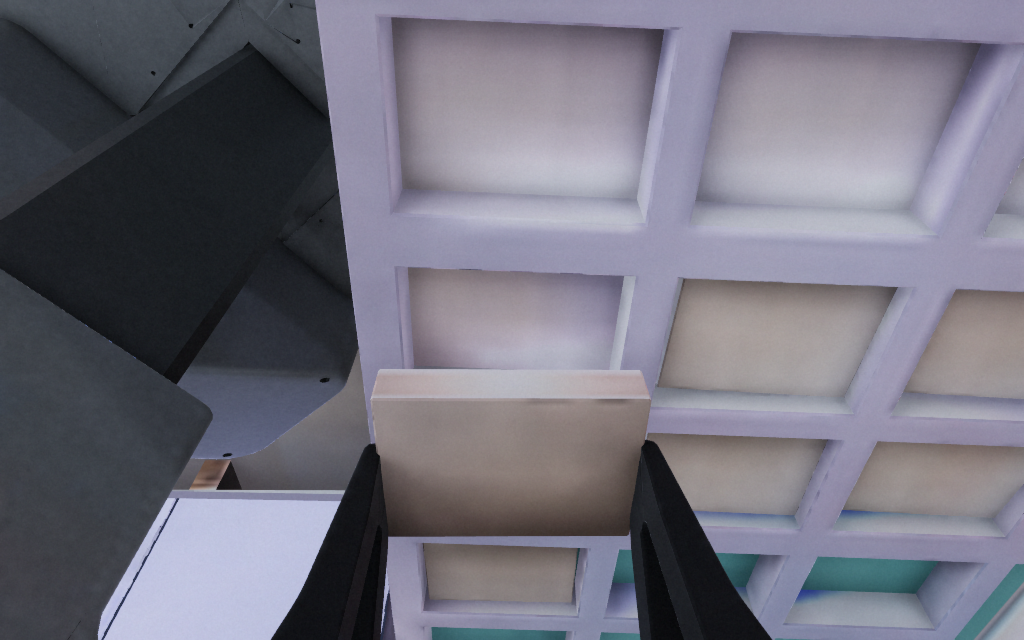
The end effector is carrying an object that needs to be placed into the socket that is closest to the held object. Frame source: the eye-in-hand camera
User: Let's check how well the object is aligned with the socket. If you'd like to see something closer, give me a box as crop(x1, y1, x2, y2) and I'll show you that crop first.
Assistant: crop(360, 150, 740, 530)
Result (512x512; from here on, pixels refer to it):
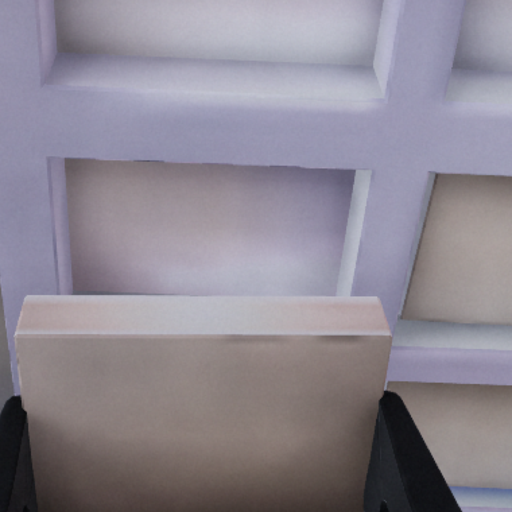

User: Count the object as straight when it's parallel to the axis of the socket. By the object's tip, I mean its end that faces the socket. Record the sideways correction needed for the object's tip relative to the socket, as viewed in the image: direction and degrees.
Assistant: Right, 2.2°

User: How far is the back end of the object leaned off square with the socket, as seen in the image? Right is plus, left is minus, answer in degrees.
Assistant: 2.2°

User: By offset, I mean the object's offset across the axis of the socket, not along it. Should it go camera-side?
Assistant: Yes.

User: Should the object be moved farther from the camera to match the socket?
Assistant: No

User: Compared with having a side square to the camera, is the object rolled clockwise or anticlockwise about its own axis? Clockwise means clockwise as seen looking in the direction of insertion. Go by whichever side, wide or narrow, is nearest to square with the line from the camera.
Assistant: Clockwise

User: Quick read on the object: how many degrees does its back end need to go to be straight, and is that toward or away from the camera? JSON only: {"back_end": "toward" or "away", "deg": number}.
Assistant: {"back_end": "away", "deg": 4.3}

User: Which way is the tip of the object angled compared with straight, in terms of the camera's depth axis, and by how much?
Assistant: Away from the camera, 4.3°
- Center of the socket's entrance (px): (206, 258)
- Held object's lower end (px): (200, 390)
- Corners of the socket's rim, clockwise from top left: (48, 157), (374, 170), (343, 345), (61, 334)
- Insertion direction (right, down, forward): [0.02, -0.58, 0.82]
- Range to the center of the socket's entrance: 16.0 cm
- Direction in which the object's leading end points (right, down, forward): [-0.02, -0.51, 0.86]
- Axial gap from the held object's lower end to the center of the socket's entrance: 31.5 mm
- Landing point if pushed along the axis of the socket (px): (204, 268)
